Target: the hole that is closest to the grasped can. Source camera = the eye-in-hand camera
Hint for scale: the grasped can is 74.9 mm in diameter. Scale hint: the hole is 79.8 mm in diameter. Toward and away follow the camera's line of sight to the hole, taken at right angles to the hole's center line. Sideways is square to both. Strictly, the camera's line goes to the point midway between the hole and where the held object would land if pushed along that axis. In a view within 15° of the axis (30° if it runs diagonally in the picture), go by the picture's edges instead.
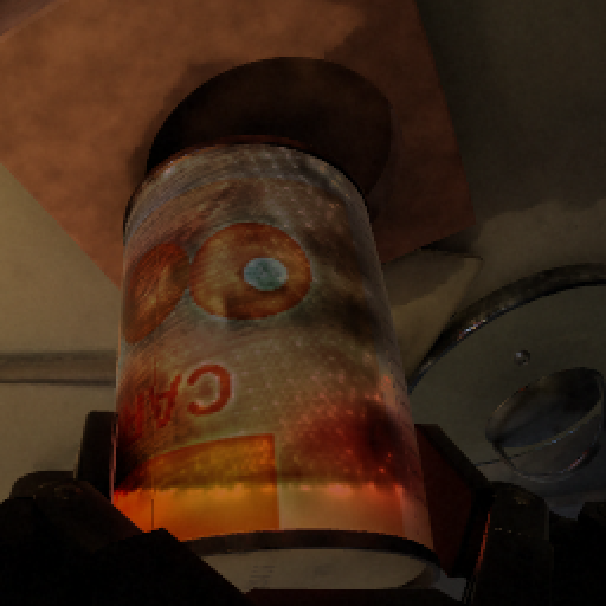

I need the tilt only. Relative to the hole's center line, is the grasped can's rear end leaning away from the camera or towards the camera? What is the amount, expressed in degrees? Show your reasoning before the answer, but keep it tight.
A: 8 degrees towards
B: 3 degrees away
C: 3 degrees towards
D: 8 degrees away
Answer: If it were straight, the grasped can would be seen about 43° from end-on
It's seen about 46° from end-on
Its rear end leans 46 - 43 = 3° away from the camera, so its leading end points towards the camera
=> B
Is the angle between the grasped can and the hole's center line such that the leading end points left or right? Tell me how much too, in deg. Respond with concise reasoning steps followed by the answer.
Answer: Leading end at [247, 231]
50 mm back along its center line: [258, 371]
If it were straight, that would be at [283, 360]
The difference has a component of 27.0 px left
At about 3.88 px/mm, that's 27.0 / 3.88 = 7.0 mm
Its rear end leans asin(7.0 / 50) = 8° that way, so its leading end points right
=> 8 degrees right
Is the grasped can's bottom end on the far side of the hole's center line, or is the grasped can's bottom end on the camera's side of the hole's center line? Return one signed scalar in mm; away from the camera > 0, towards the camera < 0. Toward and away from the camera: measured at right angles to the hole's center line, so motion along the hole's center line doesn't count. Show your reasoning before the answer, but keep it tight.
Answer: Leading end at [247, 231], hole at [278, 175]
Gap along the axis ≈ 8.1 mm
Pushed straight in, it lands at [242, 214]
Its miss has a component of 26.5 px away from the camera
Scale that way ≈ 2.5 px/mm
Offset = 26.5 / 2.5 = 10.6 mm
=> 10.6
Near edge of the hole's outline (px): [242, 64]
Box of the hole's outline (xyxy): [145, 56, 404, 270]
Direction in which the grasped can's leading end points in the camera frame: [0.01, -0.85, 0.52]
